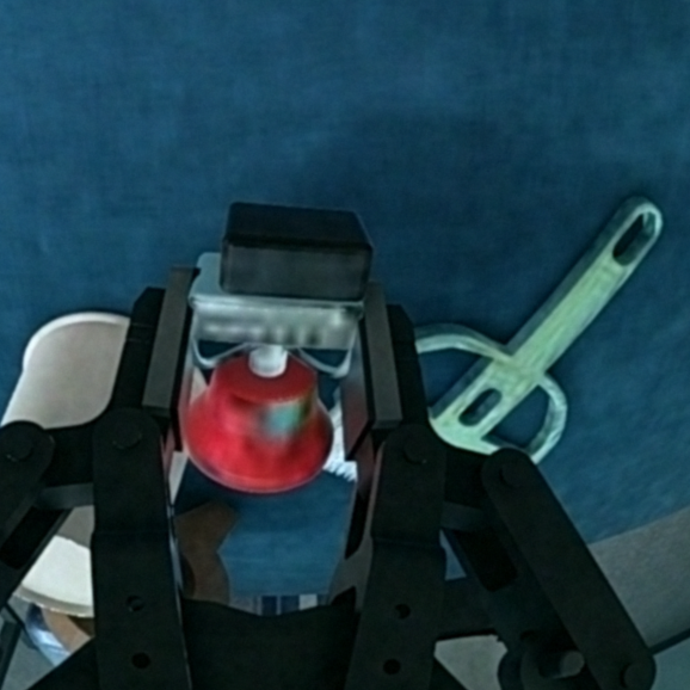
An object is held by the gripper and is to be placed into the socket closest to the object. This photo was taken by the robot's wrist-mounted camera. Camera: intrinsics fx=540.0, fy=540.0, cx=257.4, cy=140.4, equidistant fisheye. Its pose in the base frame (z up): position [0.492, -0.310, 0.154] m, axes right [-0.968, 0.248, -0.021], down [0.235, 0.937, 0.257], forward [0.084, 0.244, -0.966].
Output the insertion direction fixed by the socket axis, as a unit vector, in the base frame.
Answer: [0.59, 0.81, 0.00]
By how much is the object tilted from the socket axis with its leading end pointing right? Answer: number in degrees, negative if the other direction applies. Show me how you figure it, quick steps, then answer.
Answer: Leading end at (257, 440)
50 mm back along its center line: (276, 281)
If it were straight, that would be at (340, 297)
The difference has a component of 63.6 px left
At about 4.48 px/mm, that's 63.6 / 4.48 = 14.2 mm
Its tail end leans asin(14.2 / 50) = 16° that way, so its leading end points right
So: 16
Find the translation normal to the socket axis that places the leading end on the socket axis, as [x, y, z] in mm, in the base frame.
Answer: [6.7, -4.9, -0.3]
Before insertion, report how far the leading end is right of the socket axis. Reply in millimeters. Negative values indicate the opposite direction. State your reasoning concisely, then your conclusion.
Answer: Leading end at (257, 440), socket at (142, 575)
Gap along the axis ≈ 94.0 mm
Pushed straight in, it lands at (163, 582)
Its miss has a component of 21.2 px right
Scale that way ≈ 2.67 px/mm
Offset = 21.2 / 2.67 = 7.9 mm
So: 7.9
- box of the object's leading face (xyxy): [184, 395, 330, 495]
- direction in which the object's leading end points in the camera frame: [-0.09, 0.97, 0.23]
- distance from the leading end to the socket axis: 8.2 mm
